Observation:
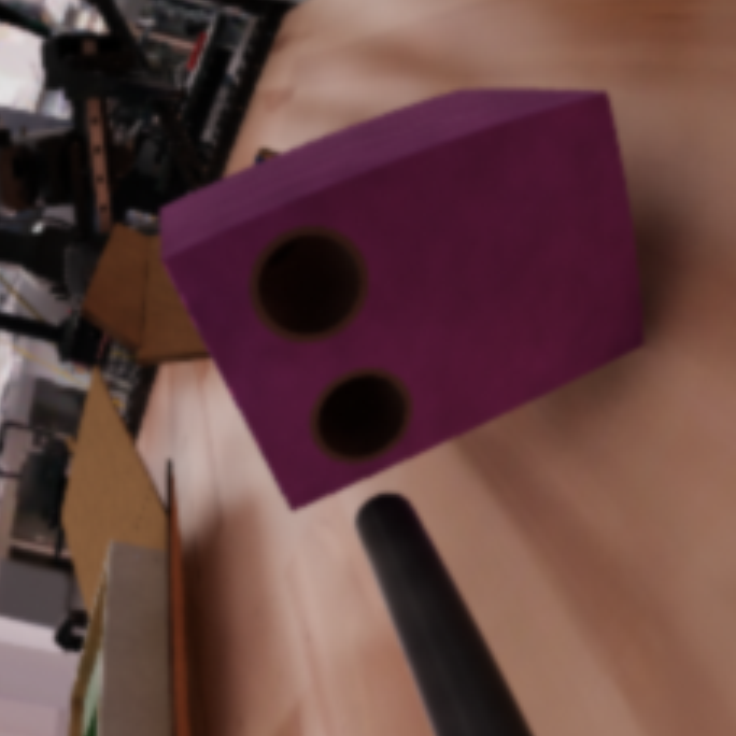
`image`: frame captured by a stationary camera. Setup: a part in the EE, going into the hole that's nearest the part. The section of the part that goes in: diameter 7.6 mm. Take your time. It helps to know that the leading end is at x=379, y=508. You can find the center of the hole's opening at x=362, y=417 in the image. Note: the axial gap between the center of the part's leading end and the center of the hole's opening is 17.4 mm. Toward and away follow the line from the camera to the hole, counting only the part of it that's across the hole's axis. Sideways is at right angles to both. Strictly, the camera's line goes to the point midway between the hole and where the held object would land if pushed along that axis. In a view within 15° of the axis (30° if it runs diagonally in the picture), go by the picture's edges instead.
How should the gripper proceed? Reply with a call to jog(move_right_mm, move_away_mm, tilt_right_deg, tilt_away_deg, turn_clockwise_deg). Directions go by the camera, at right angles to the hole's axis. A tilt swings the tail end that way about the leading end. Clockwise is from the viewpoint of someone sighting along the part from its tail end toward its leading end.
jog(4.0, -0.7, 2, 1, 0)
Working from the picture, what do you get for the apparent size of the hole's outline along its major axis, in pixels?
92
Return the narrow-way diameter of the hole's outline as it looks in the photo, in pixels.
77
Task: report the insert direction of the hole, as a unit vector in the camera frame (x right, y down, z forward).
[-0.16, -0.52, 0.84]
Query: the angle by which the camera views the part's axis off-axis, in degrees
42
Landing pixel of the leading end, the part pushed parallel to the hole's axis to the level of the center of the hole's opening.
x=340, y=435
